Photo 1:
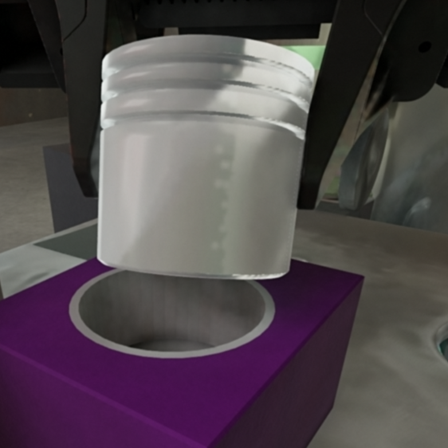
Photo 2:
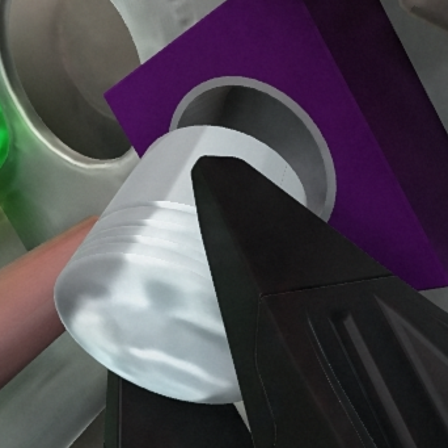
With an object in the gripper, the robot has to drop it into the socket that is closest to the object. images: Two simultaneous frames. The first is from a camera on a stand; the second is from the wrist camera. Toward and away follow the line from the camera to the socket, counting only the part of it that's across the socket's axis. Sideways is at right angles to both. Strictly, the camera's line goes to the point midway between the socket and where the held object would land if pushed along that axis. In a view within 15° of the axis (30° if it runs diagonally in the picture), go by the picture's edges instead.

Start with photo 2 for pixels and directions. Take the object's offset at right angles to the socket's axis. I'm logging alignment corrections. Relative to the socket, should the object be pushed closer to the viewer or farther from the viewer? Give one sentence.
It should be pushed closer to the viewer.
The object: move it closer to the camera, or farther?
Closer
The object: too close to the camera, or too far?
Too far
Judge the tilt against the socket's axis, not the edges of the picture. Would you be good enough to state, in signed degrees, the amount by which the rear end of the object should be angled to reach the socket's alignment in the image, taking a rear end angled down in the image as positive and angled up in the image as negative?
-18°
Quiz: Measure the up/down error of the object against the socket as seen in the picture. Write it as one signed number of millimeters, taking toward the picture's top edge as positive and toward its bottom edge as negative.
-2 mm
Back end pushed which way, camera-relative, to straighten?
Away from the camera.
